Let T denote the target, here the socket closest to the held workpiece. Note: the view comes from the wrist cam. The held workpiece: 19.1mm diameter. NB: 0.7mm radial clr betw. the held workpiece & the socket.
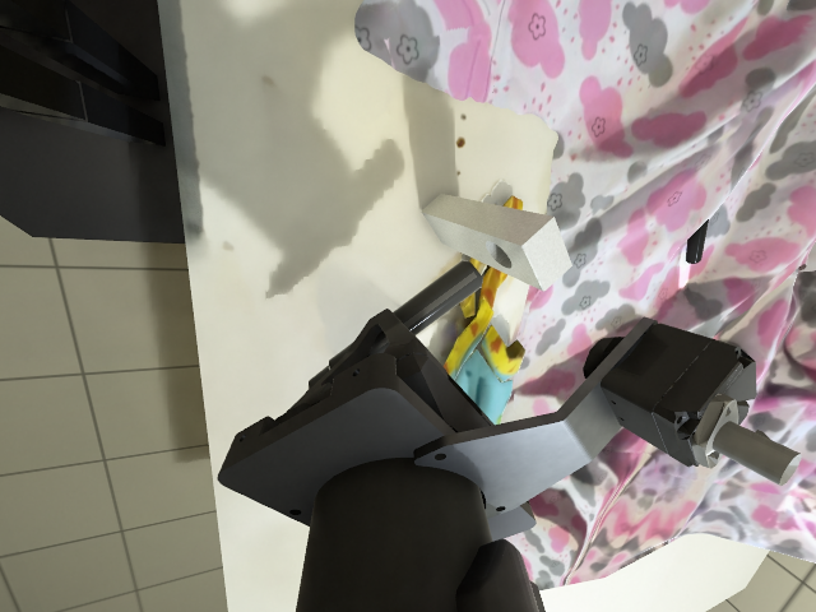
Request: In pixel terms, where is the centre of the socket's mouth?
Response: [498, 254]
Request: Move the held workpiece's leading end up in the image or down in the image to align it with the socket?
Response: down
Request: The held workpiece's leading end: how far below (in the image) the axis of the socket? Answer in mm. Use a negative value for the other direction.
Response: -2.1
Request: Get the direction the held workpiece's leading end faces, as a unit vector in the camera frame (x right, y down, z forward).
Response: [0.80, -0.60, -0.11]
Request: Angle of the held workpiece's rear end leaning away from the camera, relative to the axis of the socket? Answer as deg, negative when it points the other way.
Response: 8.0
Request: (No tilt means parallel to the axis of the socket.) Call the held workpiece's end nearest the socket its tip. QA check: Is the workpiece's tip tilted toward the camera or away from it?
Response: The tip is tilted 8.0° toward the camera.
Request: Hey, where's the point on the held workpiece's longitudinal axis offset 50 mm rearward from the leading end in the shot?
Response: [406, 322]
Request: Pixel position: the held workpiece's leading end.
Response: [475, 270]
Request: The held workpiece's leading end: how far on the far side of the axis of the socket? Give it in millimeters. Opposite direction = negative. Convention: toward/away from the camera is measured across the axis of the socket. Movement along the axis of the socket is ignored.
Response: -1.1
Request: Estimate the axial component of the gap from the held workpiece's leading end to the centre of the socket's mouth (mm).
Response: 16.3 mm
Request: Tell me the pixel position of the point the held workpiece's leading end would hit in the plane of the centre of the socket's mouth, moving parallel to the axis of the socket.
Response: [496, 251]
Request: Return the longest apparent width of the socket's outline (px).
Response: 36 px
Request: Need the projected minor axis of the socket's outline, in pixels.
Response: 12 px
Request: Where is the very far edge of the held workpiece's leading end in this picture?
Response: [474, 271]
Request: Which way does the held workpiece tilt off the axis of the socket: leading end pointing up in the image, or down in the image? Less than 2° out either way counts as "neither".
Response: down
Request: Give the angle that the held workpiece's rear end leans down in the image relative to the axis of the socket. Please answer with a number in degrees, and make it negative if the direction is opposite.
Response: -5.6
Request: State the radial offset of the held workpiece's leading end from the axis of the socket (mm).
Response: 2.4 mm
